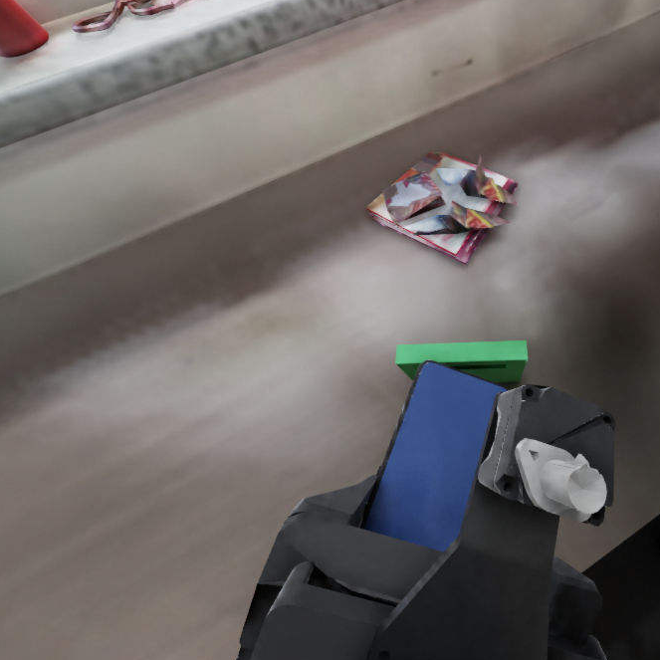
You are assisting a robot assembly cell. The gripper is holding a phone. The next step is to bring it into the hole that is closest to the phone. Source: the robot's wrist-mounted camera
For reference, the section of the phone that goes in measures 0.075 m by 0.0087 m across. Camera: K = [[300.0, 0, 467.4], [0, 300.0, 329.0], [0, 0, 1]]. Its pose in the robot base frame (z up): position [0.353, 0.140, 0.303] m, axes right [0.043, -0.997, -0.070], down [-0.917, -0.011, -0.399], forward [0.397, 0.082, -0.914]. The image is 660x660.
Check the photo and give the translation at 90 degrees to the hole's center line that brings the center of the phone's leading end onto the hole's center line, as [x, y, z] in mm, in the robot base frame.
[-0.3, 5.8, -22.7]
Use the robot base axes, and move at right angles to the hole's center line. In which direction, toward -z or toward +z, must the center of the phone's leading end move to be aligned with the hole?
-z
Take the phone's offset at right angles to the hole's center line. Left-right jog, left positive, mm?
4.1 mm
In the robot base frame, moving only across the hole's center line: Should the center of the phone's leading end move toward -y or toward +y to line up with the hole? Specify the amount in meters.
0.0058 m +y
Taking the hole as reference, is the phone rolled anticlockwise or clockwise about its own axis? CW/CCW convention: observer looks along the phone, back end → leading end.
clockwise
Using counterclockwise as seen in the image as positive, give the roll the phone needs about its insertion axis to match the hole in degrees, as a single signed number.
19
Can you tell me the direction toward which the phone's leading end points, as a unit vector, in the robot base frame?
[0.96, -0.19, -0.19]
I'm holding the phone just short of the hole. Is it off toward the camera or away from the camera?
It's off toward the camera.
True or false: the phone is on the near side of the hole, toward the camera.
True
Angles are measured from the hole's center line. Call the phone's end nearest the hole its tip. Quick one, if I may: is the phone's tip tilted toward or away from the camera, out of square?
Away
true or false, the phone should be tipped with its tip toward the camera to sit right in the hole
true
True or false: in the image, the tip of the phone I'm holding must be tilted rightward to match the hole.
False
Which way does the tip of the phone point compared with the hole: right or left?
Right
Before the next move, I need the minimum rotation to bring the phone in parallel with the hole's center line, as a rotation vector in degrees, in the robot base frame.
[1, -11, 14]
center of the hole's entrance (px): (463, 367)
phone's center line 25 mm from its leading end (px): (459, 404)
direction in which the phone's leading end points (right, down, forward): [0.24, -0.81, 0.54]
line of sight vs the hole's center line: 74°
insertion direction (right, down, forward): [-0.01, -0.92, 0.40]
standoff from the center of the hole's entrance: 0.0118 m
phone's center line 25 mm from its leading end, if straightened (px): (468, 406)
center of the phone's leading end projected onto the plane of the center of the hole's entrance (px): (468, 359)
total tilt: 18°
